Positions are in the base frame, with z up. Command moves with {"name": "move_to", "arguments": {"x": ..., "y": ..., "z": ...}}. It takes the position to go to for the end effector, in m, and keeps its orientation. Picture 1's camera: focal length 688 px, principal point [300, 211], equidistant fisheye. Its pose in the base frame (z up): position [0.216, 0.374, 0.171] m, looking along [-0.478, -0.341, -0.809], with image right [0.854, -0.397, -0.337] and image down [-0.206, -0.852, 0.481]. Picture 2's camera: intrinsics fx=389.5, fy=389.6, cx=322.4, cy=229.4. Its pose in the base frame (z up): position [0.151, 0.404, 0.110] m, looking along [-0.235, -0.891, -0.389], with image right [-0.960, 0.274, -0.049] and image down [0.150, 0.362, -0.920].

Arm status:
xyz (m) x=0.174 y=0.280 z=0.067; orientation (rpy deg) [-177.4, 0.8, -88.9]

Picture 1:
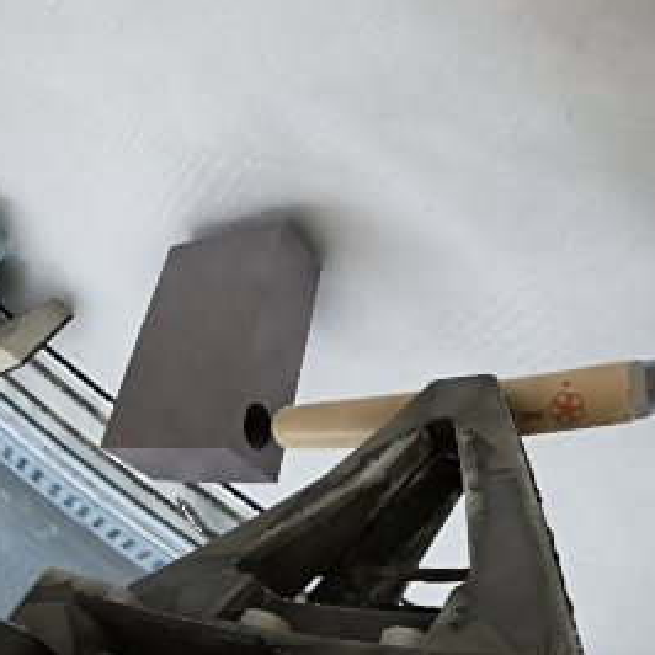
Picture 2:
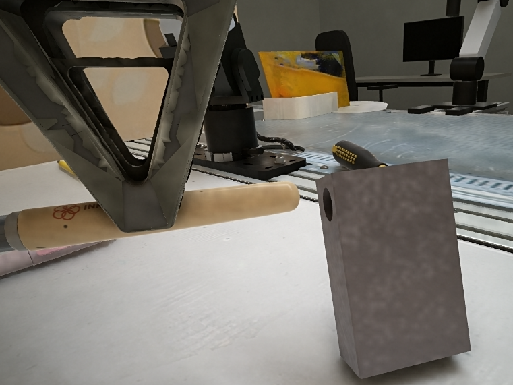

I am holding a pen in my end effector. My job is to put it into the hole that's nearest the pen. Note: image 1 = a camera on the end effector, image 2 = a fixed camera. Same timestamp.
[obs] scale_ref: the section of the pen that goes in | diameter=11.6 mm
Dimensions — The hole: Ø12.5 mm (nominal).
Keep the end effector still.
{"name": "move_to", "arguments": {"x": 0.174, "y": 0.280, "z": 0.067}}
